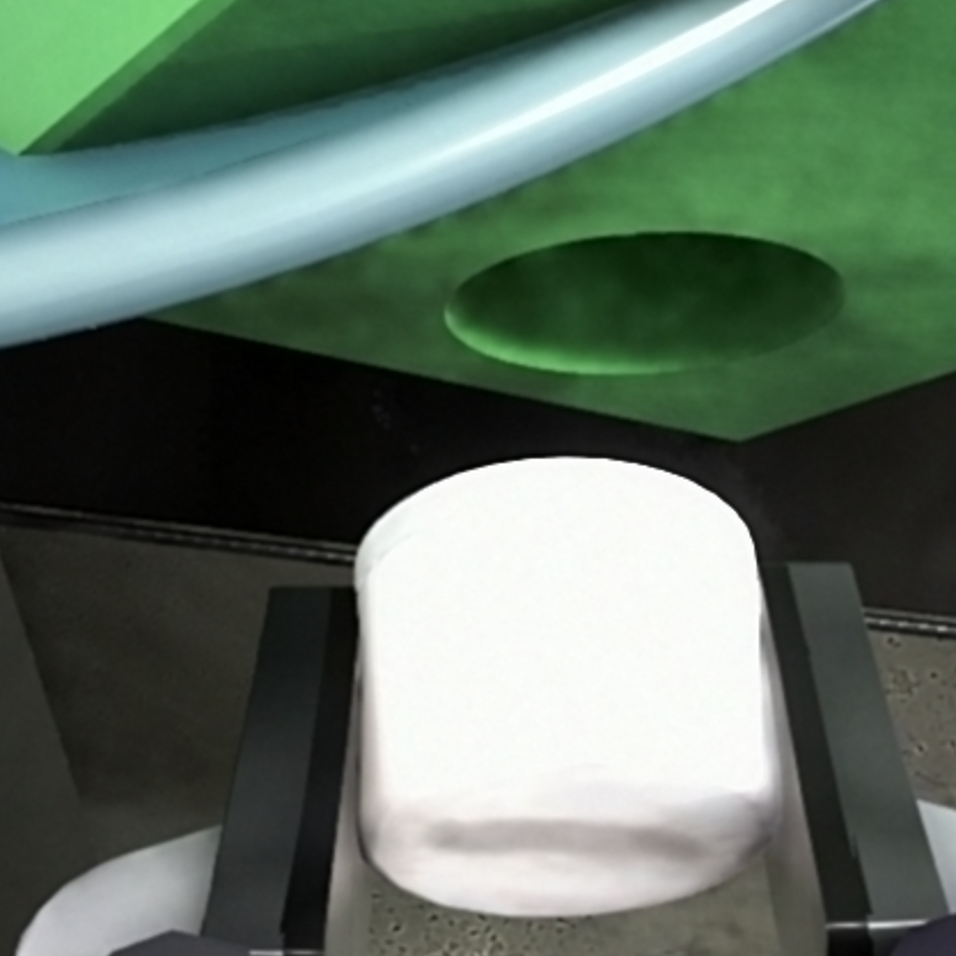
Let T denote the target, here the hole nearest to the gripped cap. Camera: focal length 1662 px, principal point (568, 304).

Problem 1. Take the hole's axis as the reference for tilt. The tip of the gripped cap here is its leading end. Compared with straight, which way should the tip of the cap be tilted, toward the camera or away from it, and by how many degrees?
Toward the camera, 18°
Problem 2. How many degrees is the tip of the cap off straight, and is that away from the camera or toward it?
18°, away from the camera
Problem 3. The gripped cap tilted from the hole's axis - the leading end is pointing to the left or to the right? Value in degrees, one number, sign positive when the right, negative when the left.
-1
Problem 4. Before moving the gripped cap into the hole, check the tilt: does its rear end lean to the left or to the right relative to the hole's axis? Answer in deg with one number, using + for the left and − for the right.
-1
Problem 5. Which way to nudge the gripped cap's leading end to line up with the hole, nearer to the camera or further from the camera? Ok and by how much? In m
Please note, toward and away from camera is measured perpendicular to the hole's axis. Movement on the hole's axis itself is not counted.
0.0027 m nearer
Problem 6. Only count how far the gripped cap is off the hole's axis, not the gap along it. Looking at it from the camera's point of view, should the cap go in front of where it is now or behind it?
front
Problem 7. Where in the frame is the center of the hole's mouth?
(645, 310)
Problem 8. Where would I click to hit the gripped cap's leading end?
(554, 566)
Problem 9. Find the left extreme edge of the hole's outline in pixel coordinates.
(443, 322)
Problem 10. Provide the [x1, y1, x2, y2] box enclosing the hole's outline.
[445, 232, 845, 373]
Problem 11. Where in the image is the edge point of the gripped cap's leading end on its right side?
(755, 552)
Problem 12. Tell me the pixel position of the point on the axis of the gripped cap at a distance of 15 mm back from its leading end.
(565, 746)
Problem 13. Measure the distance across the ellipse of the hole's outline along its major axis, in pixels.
401
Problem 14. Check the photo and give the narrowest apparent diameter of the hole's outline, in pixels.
140
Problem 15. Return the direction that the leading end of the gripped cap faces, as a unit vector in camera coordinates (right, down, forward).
[-0.05, -0.78, 0.62]
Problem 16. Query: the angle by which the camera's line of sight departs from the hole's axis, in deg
70
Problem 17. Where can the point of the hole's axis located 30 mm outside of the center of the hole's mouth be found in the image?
(671, 684)
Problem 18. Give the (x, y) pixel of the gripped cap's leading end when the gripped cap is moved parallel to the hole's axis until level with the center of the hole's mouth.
(544, 327)
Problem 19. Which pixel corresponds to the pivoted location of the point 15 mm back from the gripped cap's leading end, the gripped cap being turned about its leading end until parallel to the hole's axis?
(563, 762)
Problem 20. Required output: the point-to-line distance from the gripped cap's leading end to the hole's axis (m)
0.0088
